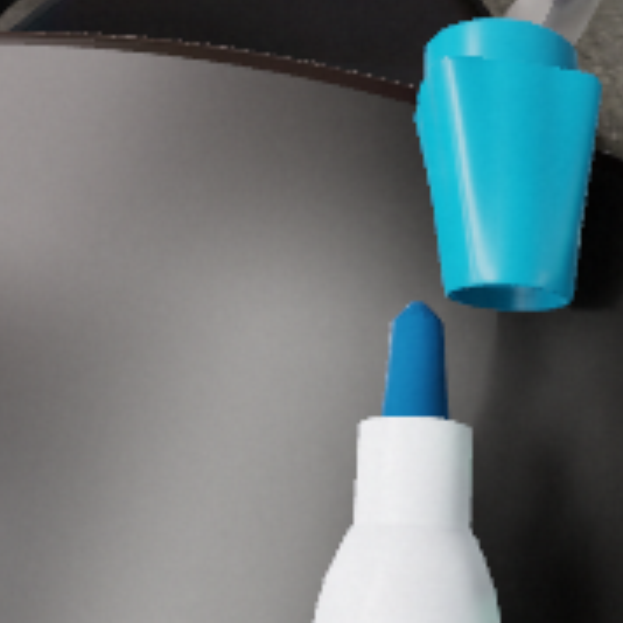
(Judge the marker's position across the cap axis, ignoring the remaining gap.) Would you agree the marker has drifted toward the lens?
Yes
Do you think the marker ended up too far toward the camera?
Yes
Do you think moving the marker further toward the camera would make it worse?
Yes
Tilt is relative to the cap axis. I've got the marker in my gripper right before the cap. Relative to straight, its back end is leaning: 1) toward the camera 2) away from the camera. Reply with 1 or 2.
1
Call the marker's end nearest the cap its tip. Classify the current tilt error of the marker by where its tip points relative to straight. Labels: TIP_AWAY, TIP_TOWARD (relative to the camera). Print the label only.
TIP_AWAY
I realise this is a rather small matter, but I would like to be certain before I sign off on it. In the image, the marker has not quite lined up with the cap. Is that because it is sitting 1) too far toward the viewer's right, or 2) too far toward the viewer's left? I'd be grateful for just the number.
2
